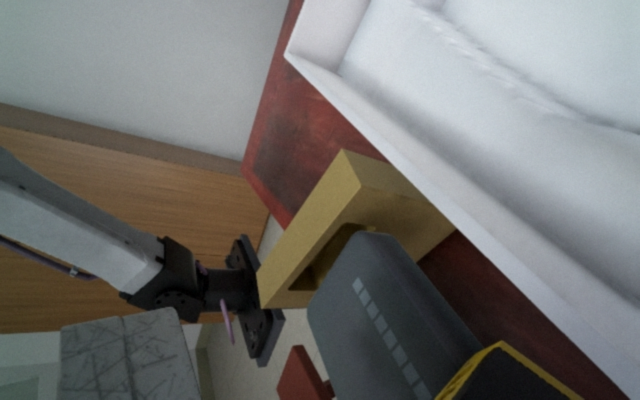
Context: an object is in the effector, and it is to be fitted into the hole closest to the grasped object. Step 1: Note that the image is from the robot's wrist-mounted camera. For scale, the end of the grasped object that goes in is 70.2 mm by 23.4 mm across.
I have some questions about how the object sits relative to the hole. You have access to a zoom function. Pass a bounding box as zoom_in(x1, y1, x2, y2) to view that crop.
zoom_in(190, 50, 540, 400)
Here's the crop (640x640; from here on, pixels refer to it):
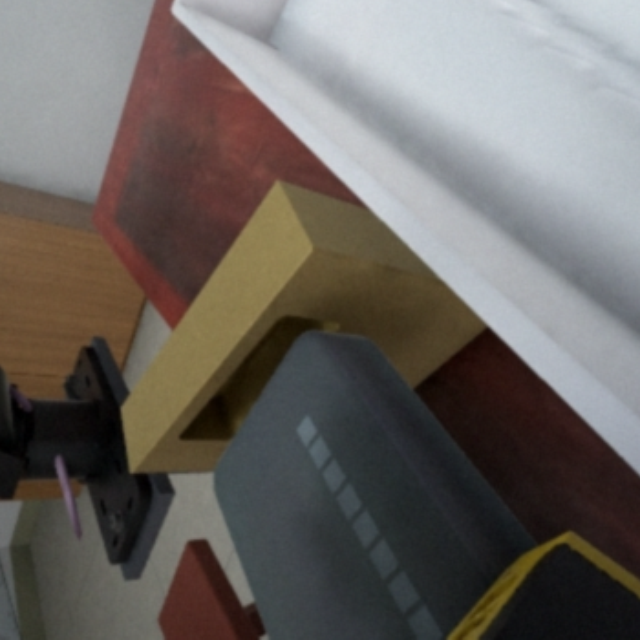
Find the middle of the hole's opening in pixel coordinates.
(253, 386)
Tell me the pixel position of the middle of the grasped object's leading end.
(280, 404)
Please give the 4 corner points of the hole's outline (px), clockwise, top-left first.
(282, 314), (343, 324), (232, 440), (175, 440)
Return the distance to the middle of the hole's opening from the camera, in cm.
18.2 cm
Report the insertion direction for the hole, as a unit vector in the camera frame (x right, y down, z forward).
[-0.27, -0.72, 0.64]
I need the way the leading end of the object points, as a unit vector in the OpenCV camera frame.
[-0.36, -0.59, 0.72]
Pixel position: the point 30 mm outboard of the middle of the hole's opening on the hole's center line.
(282, 472)
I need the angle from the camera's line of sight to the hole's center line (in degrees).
62°
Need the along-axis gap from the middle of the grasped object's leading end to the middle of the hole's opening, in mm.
10.8 mm
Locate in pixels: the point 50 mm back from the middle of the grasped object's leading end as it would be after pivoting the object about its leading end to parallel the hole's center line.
(342, 575)
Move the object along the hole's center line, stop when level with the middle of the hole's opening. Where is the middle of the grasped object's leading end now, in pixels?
(269, 375)
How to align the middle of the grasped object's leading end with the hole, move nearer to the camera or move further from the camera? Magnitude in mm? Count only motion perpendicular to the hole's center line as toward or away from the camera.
Further, 3.1 mm
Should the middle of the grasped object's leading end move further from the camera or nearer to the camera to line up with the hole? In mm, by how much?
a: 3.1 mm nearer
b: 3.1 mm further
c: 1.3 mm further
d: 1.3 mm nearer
b
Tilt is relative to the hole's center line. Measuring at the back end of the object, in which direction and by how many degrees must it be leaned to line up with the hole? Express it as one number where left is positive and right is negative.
+8°
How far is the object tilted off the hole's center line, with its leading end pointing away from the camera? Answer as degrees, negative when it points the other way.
7
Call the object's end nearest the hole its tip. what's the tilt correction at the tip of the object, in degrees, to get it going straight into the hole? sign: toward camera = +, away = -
+7°
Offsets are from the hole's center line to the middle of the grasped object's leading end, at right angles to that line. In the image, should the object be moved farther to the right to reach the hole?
No
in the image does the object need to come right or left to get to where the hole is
left
